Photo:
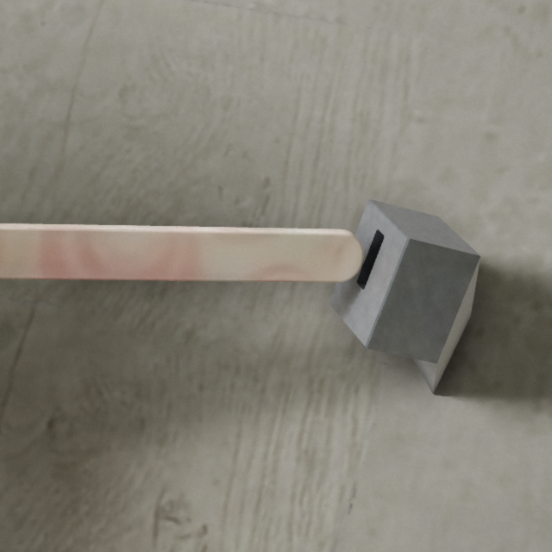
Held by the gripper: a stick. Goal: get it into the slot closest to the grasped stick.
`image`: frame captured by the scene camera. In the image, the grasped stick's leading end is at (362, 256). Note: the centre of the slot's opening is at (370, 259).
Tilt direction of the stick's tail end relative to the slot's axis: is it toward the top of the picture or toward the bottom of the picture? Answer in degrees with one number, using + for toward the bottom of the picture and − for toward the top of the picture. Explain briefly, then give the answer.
Leading end at (362, 256)
50 mm back along its center line: (178, 253)
If it were straight, that would be at (193, 215)
The difference has a component of 40.8 px toward the bottom of the picture
At about 3.86 px/mm, that's 40.8 / 3.86 = 10.6 mm
Its tail end leans asin(10.6 / 50) = 12° that way, so its leading end points toward the top of the picture
Answer: +12
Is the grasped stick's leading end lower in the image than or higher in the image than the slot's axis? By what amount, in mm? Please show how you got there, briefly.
Leading end at (362, 256), slot at (370, 259)
Gap along the axis ≈ 2.7 mm
Pushed straight in, it lands at (370, 258)
Its miss has a component of 1.4 px toward the top of the picture
Scale that way ≈ 3.73 px/mm
Offset = 1.4 / 3.73 = 0.4 mm
Answer: Higher, 0.4 mm
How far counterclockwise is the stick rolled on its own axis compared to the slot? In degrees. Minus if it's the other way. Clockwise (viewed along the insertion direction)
+1
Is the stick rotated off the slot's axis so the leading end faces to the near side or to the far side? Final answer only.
Near side
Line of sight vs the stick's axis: 74°
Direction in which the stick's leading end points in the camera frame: [0.97, 0.01, 0.24]
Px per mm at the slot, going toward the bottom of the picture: 3.7
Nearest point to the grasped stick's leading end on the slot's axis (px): (361, 257)
